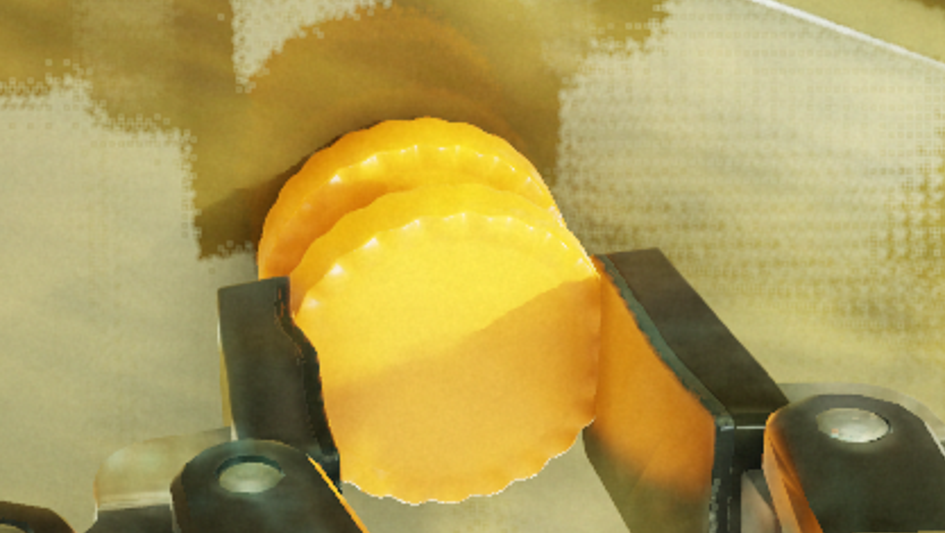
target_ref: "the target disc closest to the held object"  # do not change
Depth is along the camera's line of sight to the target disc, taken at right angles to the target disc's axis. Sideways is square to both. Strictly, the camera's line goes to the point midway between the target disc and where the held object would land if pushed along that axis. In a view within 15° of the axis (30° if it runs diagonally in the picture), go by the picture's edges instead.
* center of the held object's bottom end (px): (435, 329)
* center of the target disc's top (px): (418, 286)
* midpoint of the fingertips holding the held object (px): (437, 358)
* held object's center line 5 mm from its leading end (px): (445, 356)
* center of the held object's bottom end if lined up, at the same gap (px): (438, 343)
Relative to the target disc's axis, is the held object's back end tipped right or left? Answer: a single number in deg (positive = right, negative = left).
1
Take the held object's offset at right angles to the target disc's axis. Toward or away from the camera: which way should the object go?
Away from the camera
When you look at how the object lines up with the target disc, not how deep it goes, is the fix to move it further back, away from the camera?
Yes
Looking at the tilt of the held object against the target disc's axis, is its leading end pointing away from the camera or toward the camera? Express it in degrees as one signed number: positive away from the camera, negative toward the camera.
1
